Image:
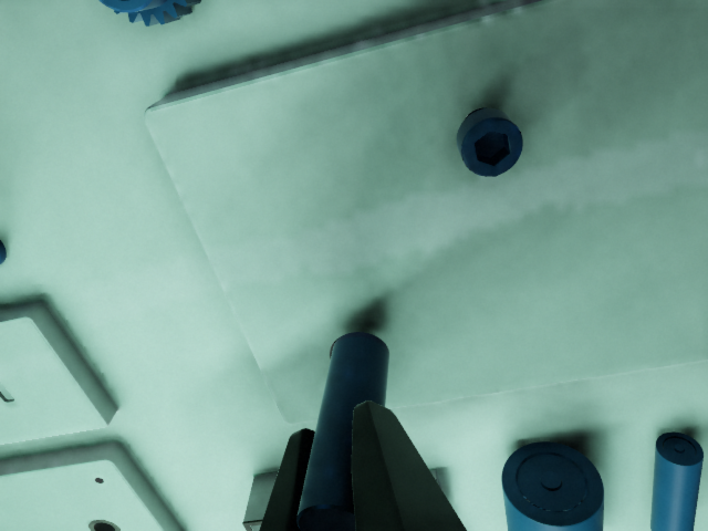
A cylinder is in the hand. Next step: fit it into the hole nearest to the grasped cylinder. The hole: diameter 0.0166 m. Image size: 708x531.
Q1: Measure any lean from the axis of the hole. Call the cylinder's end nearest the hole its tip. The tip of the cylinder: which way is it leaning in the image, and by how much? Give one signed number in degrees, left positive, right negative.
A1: -4°
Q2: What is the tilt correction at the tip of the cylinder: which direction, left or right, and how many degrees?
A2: Left, 4°
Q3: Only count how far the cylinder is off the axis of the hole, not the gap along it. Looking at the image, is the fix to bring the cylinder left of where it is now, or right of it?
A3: The fix is to bring it left.
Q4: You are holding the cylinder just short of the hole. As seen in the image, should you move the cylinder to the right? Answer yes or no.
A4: No
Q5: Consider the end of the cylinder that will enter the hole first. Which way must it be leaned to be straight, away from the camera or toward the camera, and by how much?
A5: Away from the camera, 5°
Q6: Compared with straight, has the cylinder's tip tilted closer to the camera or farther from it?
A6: Closer to the camera.
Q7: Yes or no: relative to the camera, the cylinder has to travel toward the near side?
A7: No
